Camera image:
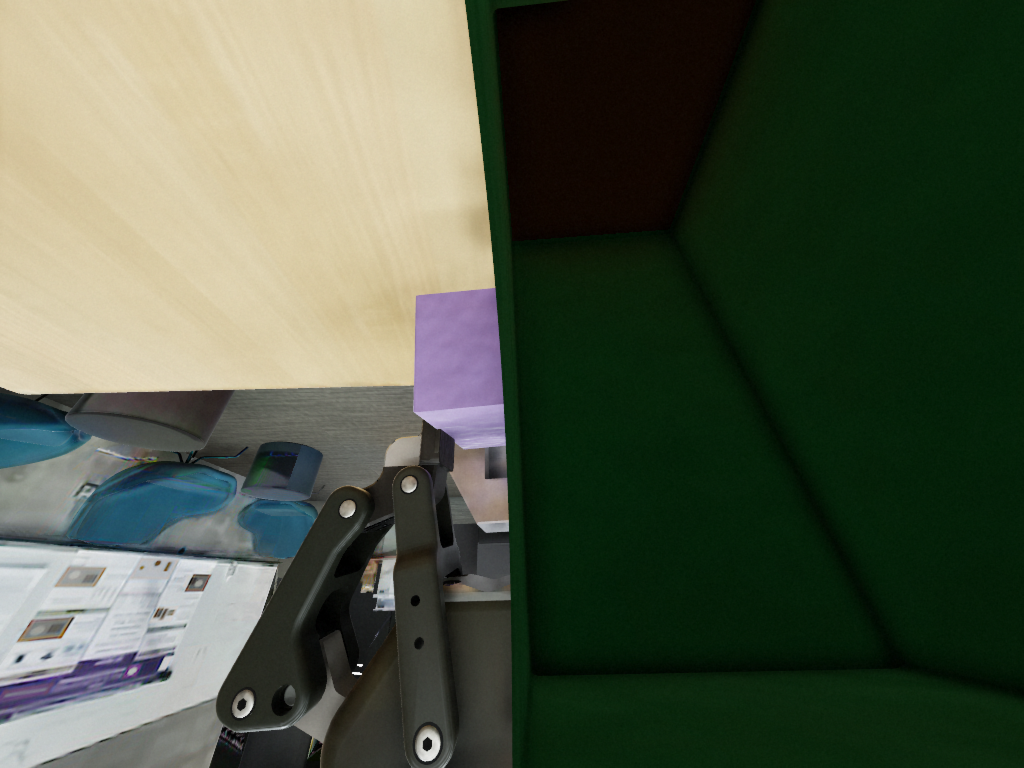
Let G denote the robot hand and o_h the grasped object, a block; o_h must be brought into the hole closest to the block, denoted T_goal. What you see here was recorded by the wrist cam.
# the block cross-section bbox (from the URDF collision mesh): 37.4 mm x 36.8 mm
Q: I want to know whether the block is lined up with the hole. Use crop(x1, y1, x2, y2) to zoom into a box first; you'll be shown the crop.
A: crop(240, 190, 590, 540)
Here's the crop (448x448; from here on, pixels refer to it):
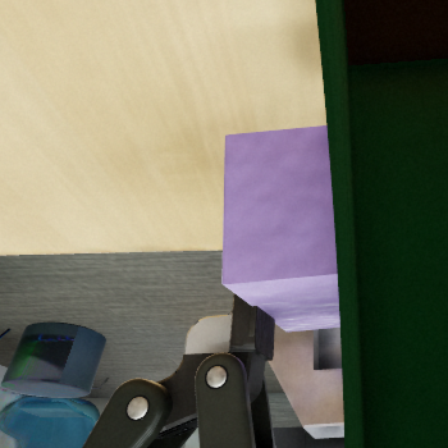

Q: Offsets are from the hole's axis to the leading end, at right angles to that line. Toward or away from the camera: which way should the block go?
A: Toward the camera

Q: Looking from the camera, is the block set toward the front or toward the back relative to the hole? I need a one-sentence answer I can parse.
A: It is set toward the back.

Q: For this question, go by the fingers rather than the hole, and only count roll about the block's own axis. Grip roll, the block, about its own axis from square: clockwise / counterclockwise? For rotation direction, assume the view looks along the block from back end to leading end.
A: counterclockwise

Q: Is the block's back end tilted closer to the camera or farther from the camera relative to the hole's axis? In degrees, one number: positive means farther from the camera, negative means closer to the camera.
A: -13

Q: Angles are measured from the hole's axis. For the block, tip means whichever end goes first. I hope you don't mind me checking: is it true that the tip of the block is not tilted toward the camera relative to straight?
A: Yes

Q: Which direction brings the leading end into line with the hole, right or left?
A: right

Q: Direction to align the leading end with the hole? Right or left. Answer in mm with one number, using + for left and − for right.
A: -9
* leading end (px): x=329, y=281
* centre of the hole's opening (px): x=360, y=318
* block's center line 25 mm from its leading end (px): x=323, y=262
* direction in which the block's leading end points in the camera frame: [0.03, 0.33, 0.94]
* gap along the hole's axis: 8 mm
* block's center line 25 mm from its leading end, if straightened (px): x=321, y=247
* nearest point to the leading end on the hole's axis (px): x=359, y=310
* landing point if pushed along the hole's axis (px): x=331, y=289
